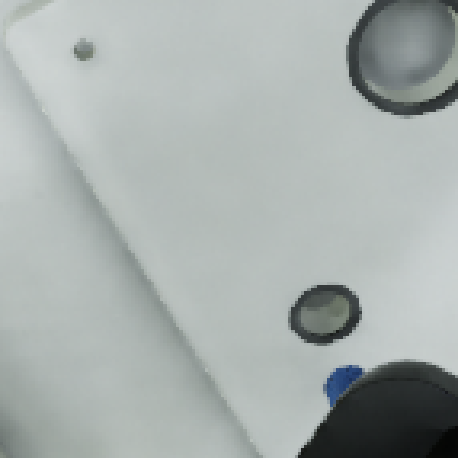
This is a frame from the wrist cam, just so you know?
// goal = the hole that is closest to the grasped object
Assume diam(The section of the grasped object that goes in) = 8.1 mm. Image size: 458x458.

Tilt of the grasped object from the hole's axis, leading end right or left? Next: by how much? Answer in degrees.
Unclear from this view: somewhere between 21 degrees left and 10 degrees right. A closer look or another angle would help.
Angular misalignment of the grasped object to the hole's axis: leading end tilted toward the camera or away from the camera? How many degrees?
Can't tell exactly from this view: somewhere between 23 degrees toward and 7 degrees away. A closer look or another angle would help.
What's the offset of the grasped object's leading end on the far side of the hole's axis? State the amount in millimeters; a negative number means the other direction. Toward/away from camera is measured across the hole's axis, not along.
6
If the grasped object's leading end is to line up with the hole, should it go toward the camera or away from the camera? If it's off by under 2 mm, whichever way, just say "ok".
toward
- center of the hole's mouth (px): [325, 314]
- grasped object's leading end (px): [347, 384]
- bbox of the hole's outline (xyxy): [299, 292, 351, 337]
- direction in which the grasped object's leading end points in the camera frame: [-0.32, -0.66, 0.68]
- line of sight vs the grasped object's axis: 42 degrees
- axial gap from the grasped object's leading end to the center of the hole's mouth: 14 mm
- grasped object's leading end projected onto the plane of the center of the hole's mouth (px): [331, 341]
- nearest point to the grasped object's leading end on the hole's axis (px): [341, 357]
